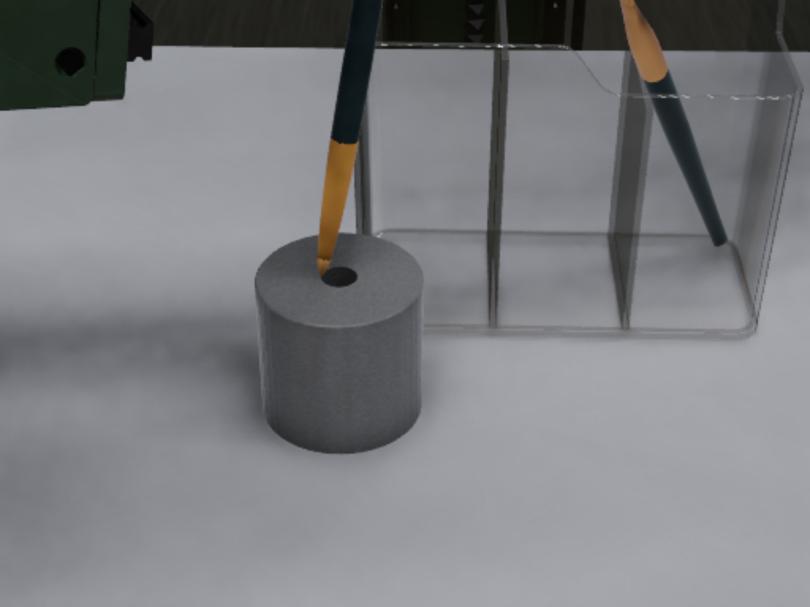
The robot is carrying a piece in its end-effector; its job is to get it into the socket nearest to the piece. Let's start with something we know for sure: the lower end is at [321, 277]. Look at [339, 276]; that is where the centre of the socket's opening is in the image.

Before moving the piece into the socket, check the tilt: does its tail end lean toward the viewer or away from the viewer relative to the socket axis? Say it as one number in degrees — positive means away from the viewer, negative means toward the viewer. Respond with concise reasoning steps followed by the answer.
If it were straight, the piece would be seen about 56° from end-on
It's seen about 61° from end-on
Its tail end leans 61 - 56 = 5° away from the viewer, so its lower end points toward the viewer
Answer: +5

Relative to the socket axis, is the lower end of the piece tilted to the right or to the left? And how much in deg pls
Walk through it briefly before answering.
Lower end at [321, 277]
50 mm back along its center line: [349, 111]
If it were straight, that would be at [315, 115]
The difference has a component of 34.4 px to the right
At about 3.88 px/mm, that's 34.4 / 3.88 = 8.9 mm
Its tail end leans asin(8.9 / 50) = 10° that way, so its lower end points to the left
Answer: Left, 10 degrees
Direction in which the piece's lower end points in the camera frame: [-0.18, 0.86, 0.48]
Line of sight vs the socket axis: 56 degrees

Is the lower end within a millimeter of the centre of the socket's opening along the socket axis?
Yes
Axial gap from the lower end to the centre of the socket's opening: 0.3 mm
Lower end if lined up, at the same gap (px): [339, 275]
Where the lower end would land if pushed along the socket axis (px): [321, 278]
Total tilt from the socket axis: 11 degrees
